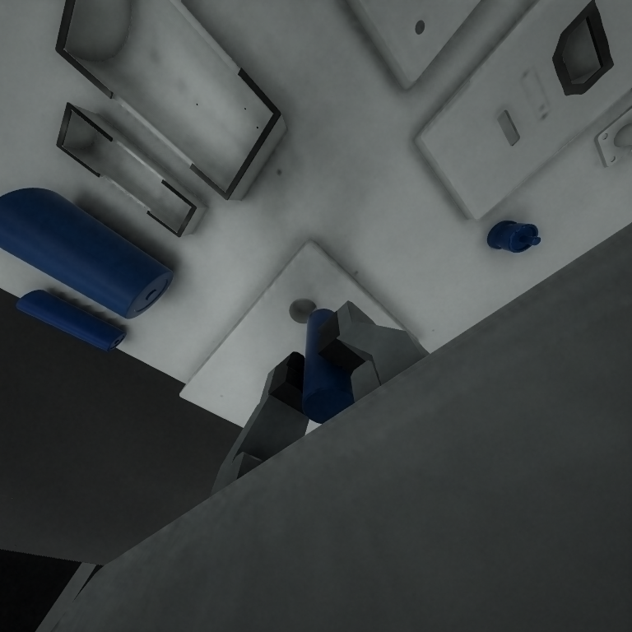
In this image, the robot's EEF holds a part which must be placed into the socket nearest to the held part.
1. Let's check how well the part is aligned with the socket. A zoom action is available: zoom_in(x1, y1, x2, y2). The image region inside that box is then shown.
zoom_in(240, 240, 410, 410)
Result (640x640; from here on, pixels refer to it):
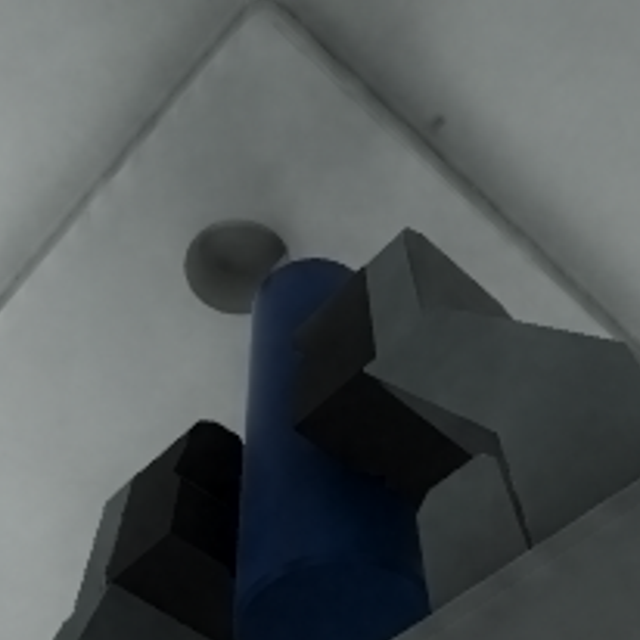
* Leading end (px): (313,311)
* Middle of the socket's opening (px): (238,268)
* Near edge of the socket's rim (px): (238,219)
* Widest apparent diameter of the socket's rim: 107 px
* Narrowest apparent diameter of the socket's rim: 94 px
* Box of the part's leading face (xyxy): [252, 256, 374, 362]
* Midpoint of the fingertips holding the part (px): (305,399)
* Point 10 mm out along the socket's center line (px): (235,300)
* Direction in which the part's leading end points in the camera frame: [-0.01, -0.47, 0.88]
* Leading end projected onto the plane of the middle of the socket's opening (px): (308,243)
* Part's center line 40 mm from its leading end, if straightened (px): (330,542)

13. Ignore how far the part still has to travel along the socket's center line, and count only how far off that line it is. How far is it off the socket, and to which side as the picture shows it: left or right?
10.8 mm to the right

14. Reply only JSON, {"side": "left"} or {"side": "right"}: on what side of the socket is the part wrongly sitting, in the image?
{"side": "right"}

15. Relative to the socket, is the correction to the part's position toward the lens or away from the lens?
Away from the lens
